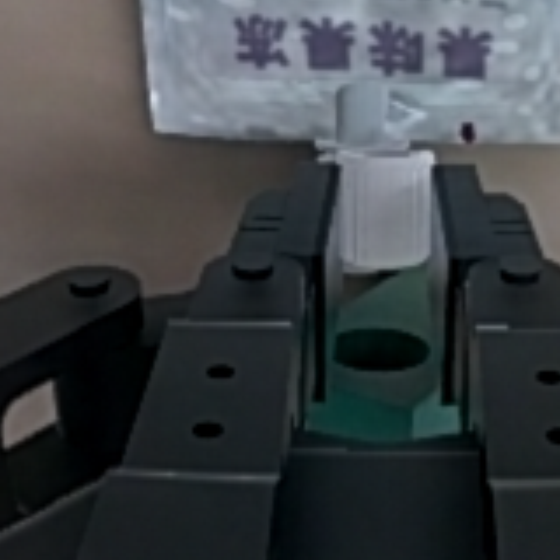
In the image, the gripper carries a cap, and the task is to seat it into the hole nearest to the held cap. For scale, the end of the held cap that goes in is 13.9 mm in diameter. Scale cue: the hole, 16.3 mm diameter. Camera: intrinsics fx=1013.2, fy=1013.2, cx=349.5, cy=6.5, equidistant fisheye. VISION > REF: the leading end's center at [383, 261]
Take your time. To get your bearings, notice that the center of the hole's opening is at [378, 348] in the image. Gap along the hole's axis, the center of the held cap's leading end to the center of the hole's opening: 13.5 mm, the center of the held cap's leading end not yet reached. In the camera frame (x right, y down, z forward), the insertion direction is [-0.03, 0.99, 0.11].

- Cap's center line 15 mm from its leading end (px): [385, 166]
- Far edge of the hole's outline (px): [379, 327]
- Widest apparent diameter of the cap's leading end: 90 px
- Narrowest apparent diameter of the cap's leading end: 17 px
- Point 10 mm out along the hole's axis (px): [380, 290]
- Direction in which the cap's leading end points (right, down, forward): [-0.01, 1.00, -0.06]
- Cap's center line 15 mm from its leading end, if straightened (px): [387, 169]
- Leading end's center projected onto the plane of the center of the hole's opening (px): [380, 339]

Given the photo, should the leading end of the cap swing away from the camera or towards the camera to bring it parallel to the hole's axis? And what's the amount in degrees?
Away, 10 degrees

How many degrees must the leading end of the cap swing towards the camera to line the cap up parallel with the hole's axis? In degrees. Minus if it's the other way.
-10

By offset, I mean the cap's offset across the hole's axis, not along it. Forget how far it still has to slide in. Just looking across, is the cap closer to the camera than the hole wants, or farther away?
farther away

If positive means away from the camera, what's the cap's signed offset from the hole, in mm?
+3.5 mm
